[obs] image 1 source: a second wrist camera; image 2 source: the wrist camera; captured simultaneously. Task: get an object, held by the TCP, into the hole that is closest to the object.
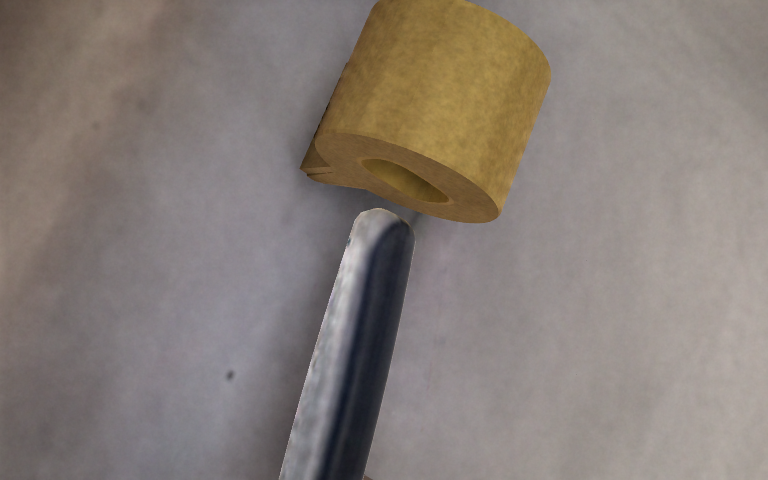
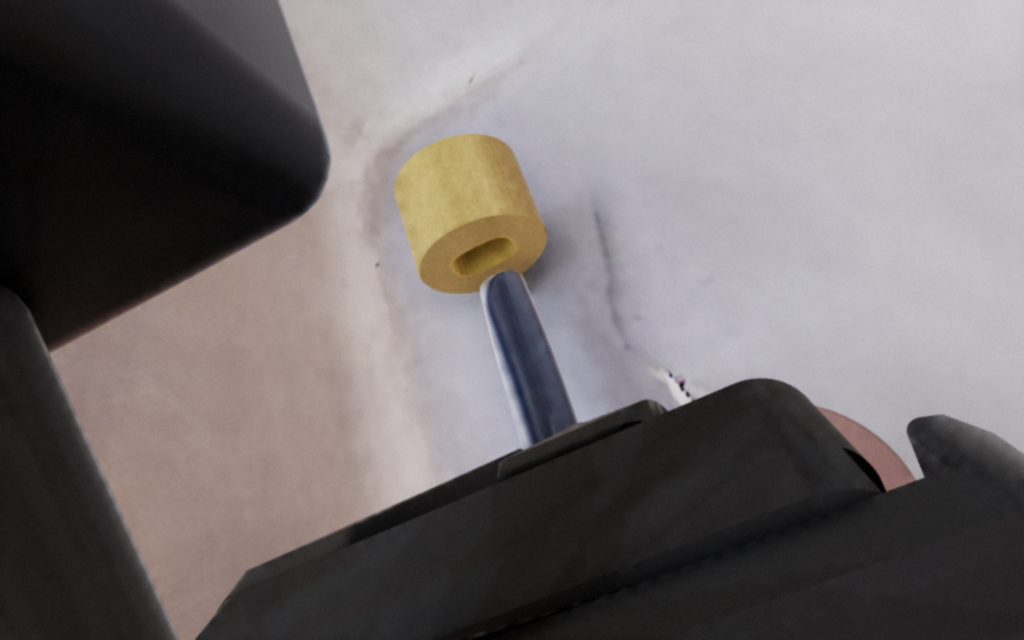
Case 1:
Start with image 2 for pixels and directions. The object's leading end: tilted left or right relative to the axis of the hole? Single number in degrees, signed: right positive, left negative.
1

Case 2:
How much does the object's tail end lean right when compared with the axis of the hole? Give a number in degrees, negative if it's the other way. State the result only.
-1

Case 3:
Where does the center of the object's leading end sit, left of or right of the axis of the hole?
right

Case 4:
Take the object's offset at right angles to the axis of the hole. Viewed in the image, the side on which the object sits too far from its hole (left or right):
Right

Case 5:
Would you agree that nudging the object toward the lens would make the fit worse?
No

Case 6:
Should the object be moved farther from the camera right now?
No

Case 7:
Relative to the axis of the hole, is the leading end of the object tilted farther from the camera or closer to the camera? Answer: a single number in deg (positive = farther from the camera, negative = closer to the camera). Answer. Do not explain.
11

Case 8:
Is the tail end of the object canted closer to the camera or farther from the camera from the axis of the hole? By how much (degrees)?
closer, 11°
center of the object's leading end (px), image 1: x=389, y=214
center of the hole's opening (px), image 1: x=405, y=181
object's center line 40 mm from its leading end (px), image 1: x=333, y=426
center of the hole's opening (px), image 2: x=484, y=257
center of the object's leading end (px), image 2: x=499, y=277
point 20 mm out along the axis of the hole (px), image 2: x=506, y=318
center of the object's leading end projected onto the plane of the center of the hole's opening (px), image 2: x=492, y=258
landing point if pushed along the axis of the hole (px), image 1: x=402, y=185

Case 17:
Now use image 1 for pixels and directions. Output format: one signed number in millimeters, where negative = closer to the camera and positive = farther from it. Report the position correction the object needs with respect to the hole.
-3.1

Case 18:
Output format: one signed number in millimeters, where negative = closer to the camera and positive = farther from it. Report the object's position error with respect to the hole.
3.1
